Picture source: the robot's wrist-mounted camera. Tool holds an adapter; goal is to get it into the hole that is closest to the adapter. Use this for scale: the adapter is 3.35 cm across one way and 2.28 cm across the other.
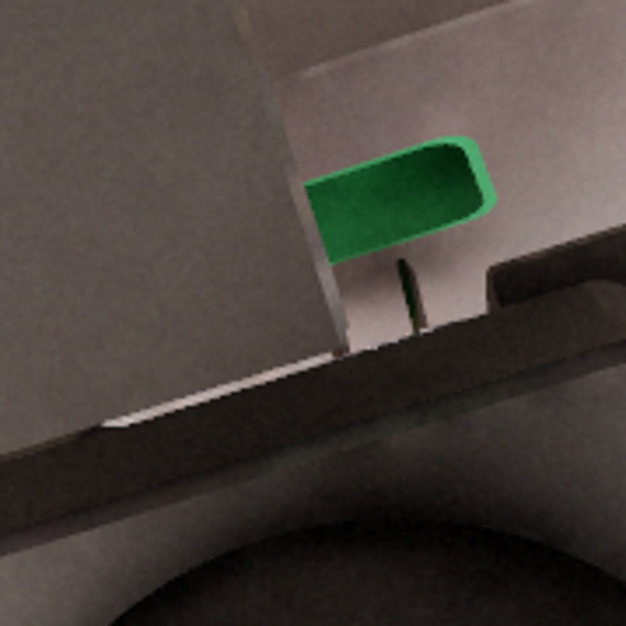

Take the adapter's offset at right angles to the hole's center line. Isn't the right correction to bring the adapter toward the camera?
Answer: Yes

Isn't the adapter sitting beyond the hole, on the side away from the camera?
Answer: Yes

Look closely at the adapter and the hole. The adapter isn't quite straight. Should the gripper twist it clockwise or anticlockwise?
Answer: clockwise

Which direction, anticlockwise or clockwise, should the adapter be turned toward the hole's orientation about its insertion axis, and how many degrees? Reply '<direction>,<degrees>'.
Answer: clockwise,3
